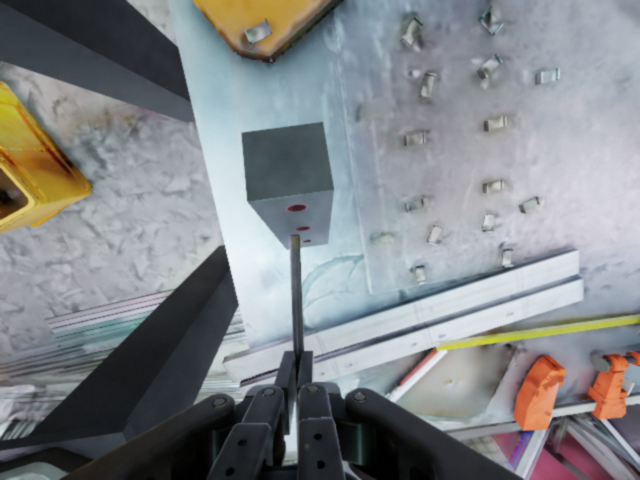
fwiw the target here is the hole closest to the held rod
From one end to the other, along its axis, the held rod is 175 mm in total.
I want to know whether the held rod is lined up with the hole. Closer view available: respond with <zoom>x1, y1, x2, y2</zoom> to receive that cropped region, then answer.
<zoom>260, 220, 360, 320</zoom>
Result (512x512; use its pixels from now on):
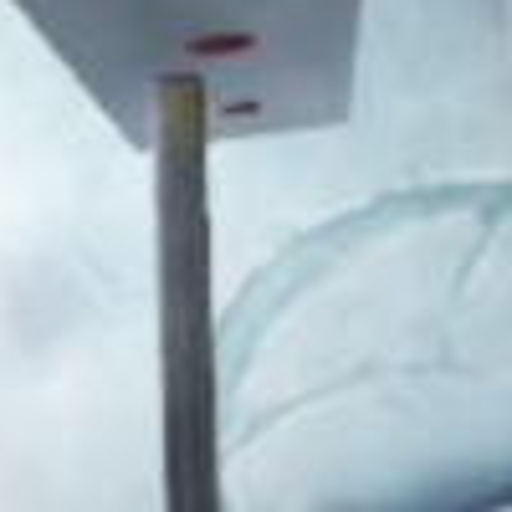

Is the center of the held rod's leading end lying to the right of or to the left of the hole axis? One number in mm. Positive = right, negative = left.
-5.2

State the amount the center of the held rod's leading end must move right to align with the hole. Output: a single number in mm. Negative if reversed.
+5.2

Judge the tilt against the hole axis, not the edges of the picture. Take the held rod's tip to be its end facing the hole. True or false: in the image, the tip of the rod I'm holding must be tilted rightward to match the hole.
False

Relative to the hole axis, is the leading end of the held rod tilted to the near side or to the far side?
near side

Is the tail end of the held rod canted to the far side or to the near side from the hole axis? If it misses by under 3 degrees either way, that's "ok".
far side
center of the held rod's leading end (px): (176,74)
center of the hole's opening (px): (220,44)
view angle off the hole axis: 75 degrees
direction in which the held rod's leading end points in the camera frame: [-0.03, -1.00, -0.03]
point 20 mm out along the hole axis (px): (243,221)
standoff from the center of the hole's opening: 2.9 mm
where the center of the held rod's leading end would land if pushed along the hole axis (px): (173,48)
